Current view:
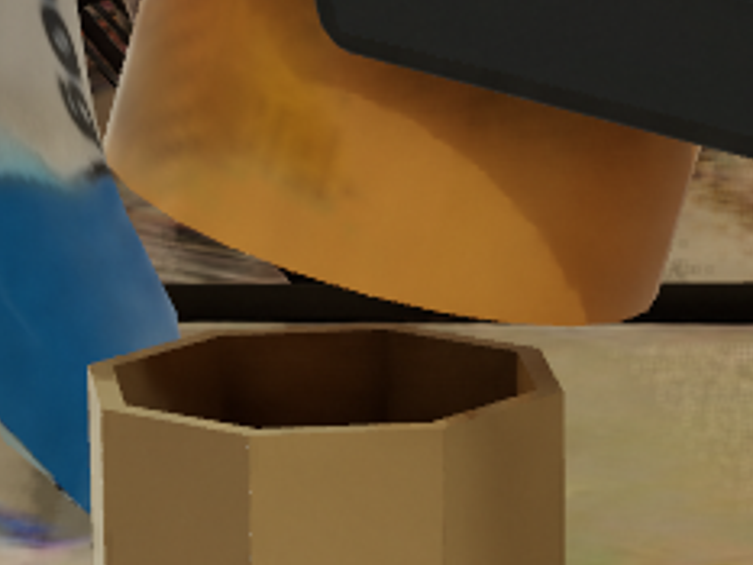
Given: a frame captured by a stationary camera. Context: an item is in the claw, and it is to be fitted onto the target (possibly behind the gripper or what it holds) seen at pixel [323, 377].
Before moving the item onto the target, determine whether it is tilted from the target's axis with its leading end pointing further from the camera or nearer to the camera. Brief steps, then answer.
If it were straight, the item would be seen about 78° from end-on
It's seen about 75° from end-on
Its back end leans 78 - 75 = 3° nearer to the camera, so its leading end points further from the camera
Answer: further
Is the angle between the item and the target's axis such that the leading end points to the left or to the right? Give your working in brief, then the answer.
Leading end at [381, 218]
10 mm back along its center line: [426, 58]
If it were straight, that would be at [378, 49]
The difference has a component of 47.9 px to the right
At about 17.21 px/mm, that's 47.9 / 17.21 = 2.8 mm
Its back end leans asin(2.8 / 10) = 16° that way, so its leading end points to the left
Answer: left
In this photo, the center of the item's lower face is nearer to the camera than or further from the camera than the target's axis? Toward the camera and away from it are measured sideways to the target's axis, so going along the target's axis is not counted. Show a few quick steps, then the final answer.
Leading end at [381, 218], target at [323, 377]
Gap along the axis ≈ 7.6 mm
Pushed straight on, it lands at [382, 345]
Its miss has a component of 31.5 px further from the camera
Scale that way ≈ 3.92 px/mm
Offset = 31.5 / 3.92 = 8.0 mm
Answer: further
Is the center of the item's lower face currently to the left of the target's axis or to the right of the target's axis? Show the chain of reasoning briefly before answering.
Leading end at [381, 218], target at [323, 377]
Gap along the axis ≈ 7.6 mm
Pushed straight on, it lands at [382, 345]
Its miss has a component of 59.5 px to the right
Scale that way ≈ 17.15 px/mm
Offset = 59.5 / 17.15 = 3.5 mm
Answer: right
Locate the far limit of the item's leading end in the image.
[383, 143]
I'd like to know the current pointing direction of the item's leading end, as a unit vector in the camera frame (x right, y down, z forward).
[-0.26, 0.90, 0.34]
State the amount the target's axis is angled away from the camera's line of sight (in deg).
77°
